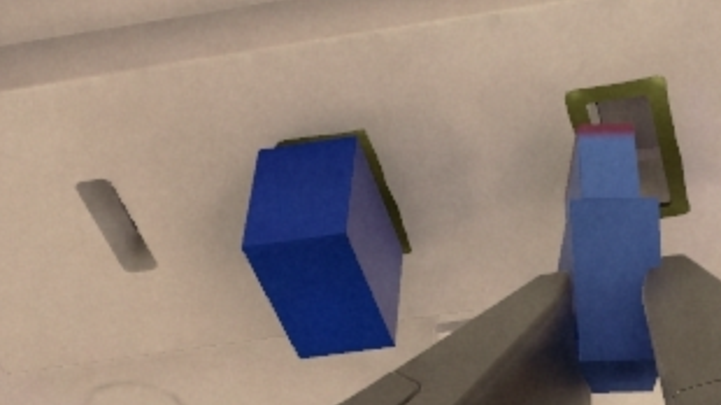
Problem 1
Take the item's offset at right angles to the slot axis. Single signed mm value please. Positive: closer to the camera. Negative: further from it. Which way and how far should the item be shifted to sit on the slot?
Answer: -4
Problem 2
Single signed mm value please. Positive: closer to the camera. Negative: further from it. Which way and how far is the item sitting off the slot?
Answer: 4
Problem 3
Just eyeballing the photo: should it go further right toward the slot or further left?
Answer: It should go further right.
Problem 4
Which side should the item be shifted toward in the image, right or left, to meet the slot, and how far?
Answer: Right, 4 mm
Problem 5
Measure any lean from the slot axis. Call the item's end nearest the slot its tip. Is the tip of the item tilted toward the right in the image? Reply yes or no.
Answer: no
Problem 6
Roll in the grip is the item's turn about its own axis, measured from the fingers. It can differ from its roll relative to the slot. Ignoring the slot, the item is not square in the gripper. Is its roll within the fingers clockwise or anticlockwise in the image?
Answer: Clockwise
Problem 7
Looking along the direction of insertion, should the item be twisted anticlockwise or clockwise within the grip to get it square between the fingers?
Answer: anticlockwise
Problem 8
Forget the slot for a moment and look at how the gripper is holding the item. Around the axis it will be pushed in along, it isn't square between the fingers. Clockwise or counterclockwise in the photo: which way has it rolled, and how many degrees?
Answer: clockwise, 16 degrees
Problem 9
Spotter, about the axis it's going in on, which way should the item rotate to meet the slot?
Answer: Counterclockwise
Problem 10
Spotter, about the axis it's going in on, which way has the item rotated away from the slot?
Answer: Clockwise
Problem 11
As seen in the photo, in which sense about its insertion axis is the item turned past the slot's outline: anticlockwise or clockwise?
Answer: clockwise
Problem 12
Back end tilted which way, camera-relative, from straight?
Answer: Away from the camera.
